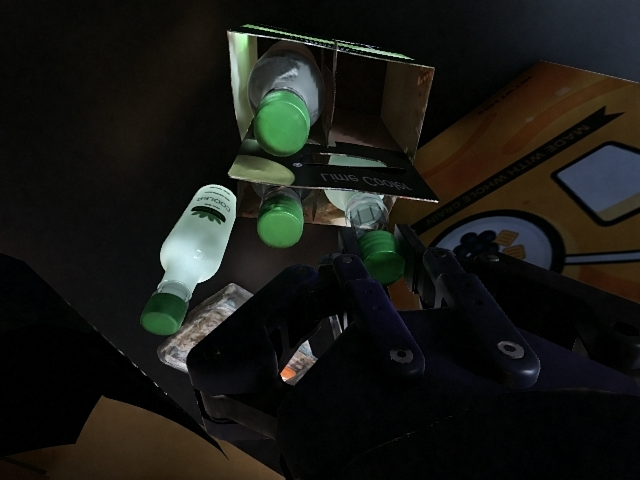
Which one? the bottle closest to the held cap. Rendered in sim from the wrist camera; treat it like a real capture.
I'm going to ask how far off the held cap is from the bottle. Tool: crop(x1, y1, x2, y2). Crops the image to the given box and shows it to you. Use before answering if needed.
crop(320, 200, 420, 300)
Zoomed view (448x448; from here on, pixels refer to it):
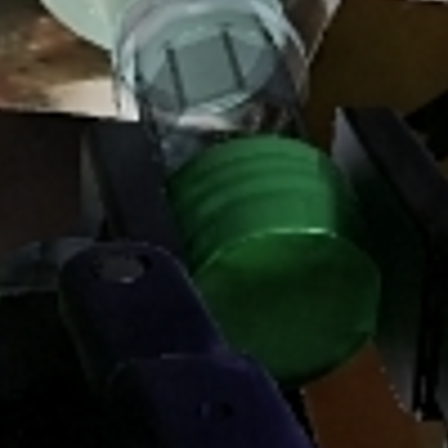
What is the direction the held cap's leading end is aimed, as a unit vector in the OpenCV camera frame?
[-0.06, -0.60, 0.80]
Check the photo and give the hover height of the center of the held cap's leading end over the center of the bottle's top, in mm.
8.4
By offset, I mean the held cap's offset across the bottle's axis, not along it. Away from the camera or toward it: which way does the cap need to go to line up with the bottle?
toward
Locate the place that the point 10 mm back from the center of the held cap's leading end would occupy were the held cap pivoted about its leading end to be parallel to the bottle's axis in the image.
[262, 271]
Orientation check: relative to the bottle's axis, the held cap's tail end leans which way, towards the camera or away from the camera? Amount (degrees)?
1° away
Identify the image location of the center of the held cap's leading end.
[246, 218]
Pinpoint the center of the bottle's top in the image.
[231, 154]
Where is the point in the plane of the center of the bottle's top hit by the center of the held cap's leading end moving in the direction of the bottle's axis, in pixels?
[235, 178]
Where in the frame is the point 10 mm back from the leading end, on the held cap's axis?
[264, 273]
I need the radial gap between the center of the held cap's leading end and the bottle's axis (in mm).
3.7
